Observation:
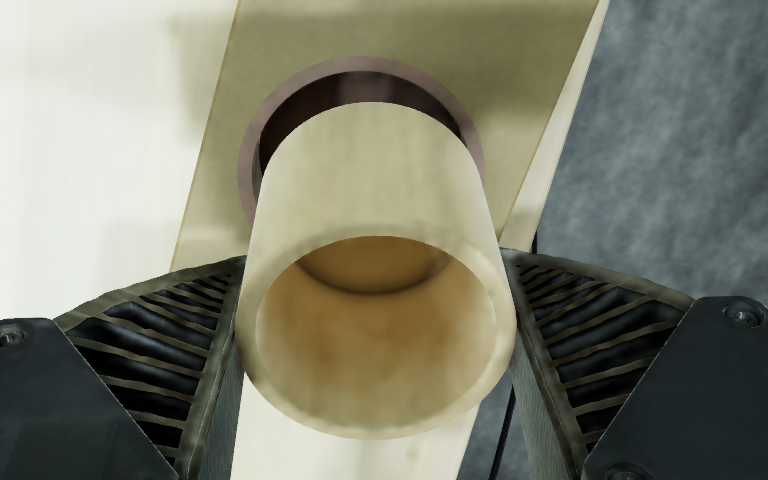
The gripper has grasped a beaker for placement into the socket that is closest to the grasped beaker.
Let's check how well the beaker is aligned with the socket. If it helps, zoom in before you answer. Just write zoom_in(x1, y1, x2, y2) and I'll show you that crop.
zoom_in(130, 0, 580, 450)
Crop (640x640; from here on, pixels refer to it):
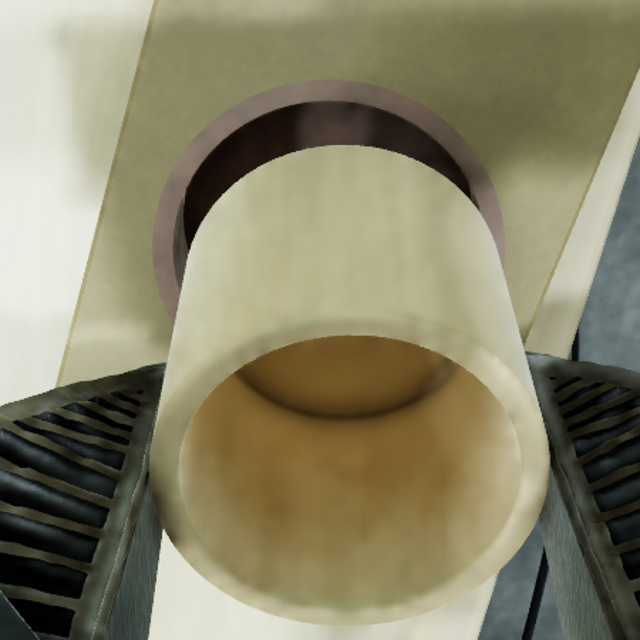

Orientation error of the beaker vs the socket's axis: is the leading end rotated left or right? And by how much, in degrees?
1 degree right

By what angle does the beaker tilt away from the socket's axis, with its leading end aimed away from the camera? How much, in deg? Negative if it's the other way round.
-8

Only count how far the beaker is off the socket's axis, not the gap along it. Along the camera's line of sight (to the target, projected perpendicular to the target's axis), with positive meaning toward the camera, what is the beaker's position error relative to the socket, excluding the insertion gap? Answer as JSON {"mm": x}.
{"mm": -3.7}

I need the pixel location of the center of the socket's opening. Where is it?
(329, 255)

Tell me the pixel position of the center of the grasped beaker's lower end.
(343, 290)

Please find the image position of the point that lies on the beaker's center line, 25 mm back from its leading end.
(346, 364)

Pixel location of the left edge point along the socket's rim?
(173, 262)

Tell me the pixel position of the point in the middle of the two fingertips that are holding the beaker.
(345, 352)

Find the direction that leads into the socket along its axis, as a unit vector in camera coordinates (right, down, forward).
[-0.03, -0.40, 0.91]

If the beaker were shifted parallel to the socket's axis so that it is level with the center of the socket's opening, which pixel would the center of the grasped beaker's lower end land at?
(342, 273)
